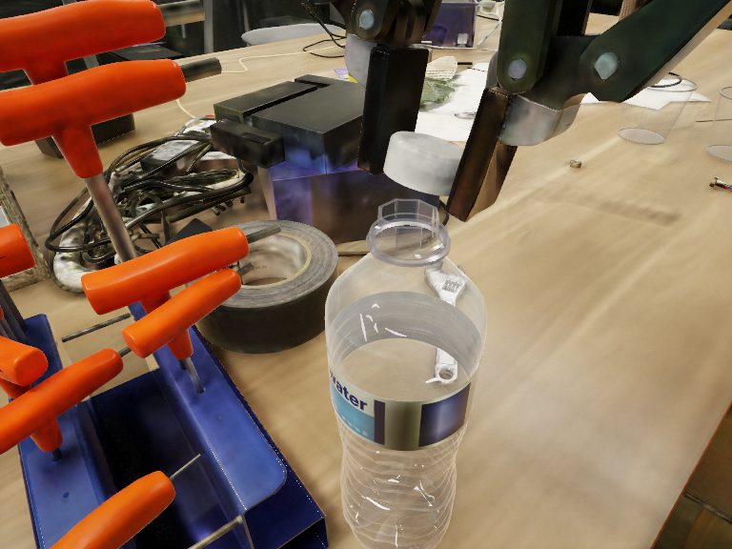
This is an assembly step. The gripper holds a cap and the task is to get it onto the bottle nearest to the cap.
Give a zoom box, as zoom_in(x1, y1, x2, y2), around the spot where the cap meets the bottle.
zoom_in(330, 110, 490, 270)
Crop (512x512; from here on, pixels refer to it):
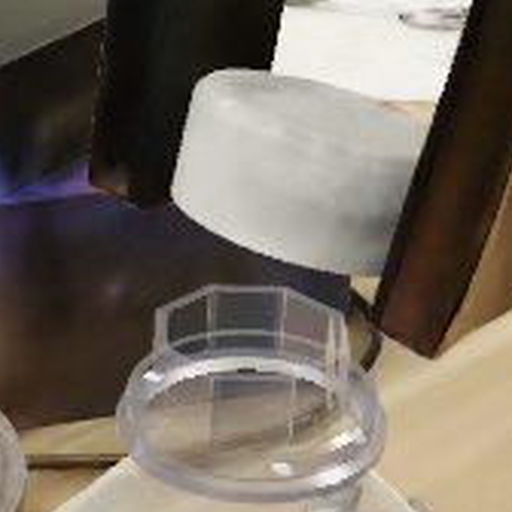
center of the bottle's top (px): [251, 330]
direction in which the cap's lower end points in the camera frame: [-0.24, 0.85, 0.48]
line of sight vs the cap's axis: 74°
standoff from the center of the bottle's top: 14 mm
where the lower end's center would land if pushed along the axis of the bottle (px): [290, 344]
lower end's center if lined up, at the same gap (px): [259, 209]
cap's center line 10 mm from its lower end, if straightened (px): [308, 125]

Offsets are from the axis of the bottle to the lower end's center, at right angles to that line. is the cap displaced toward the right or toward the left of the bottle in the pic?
toward the right

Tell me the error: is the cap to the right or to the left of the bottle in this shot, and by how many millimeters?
To the right, 4 millimeters

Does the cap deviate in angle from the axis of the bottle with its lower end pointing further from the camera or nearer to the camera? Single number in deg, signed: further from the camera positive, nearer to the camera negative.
-9

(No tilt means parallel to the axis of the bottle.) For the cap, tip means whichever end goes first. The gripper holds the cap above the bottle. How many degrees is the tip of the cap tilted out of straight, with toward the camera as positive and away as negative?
+9°

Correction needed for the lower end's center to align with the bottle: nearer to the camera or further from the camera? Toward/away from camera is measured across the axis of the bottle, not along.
further

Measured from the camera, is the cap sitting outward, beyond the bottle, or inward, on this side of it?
Inward
